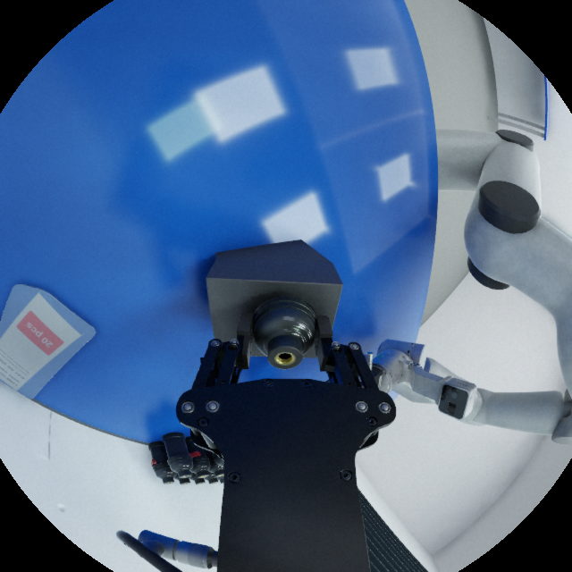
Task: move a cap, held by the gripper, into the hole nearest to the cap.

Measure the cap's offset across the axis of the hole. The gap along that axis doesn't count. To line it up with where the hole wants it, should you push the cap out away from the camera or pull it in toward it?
Push out
